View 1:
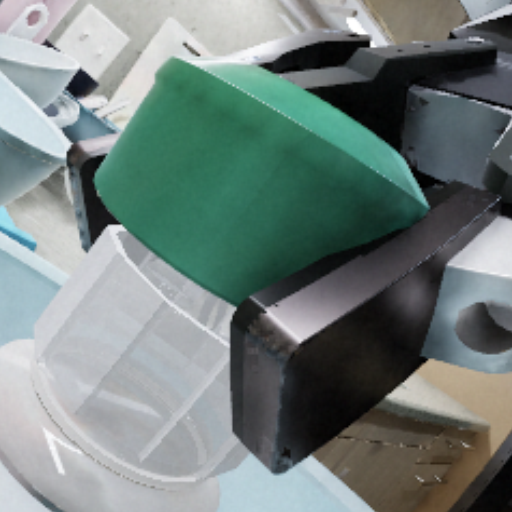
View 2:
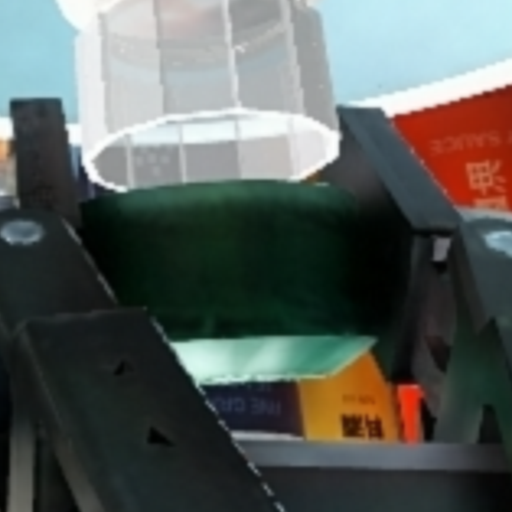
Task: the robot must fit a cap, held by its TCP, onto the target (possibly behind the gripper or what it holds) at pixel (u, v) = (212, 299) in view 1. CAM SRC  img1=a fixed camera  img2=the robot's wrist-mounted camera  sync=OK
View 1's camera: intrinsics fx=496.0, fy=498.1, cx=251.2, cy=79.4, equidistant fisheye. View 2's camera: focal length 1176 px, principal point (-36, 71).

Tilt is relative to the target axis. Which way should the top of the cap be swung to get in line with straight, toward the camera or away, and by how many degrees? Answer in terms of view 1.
Away from the camera, 6°
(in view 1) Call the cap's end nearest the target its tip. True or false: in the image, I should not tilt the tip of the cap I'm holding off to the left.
False
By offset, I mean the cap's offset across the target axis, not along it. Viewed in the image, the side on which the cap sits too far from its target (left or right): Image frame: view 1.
Left
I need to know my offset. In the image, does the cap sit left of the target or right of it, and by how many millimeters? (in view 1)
Left of it, 3 mm
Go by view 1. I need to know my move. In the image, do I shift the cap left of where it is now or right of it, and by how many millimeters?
Right of it, 3 mm
